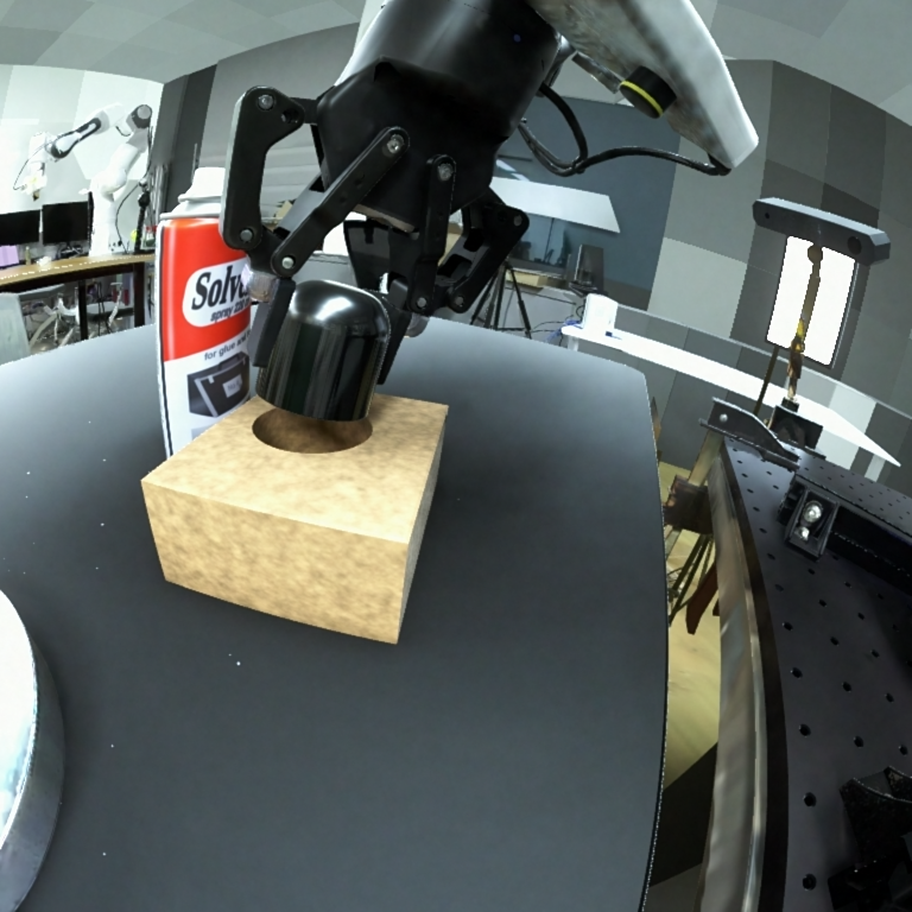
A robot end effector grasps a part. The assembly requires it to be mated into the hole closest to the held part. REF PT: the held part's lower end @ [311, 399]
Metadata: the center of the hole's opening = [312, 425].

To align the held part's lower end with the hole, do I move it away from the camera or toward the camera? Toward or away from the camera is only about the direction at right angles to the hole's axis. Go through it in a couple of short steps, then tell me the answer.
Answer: Leading end at [311, 399], hole at [312, 425]
Gap along the axis ≈ 11.5 mm
Pushed straight in, it lands at [311, 422]
Its miss has a component of 2.7 px away from the camera
Scale that way ≈ 0.88 px/mm
Offset = 2.7 / 0.88 = 3.1 mm
Answer: Toward
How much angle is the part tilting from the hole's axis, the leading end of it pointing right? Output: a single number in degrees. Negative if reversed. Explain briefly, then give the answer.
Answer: Leading end at [311, 399]
50 mm back along its center line: [341, 289]
If it were straight, that would be at [318, 286]
The difference has a component of 23.2 px right
At about 2.36 px/mm, that's 23.2 / 2.36 = 9.8 mm
Its upper end leans asin(9.8 / 50) = 11° that way, so its leading end points left
Answer: -11
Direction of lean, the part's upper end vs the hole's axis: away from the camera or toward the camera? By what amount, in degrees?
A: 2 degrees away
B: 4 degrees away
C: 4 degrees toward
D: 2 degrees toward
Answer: B
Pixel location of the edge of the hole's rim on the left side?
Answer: [252, 424]
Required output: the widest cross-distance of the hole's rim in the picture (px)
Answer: 120
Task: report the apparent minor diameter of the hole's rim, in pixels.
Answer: 50
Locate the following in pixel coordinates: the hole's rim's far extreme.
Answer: [312, 403]
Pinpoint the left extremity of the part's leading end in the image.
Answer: [254, 386]
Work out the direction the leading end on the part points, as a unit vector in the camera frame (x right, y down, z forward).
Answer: [-0.32, 0.90, 0.30]
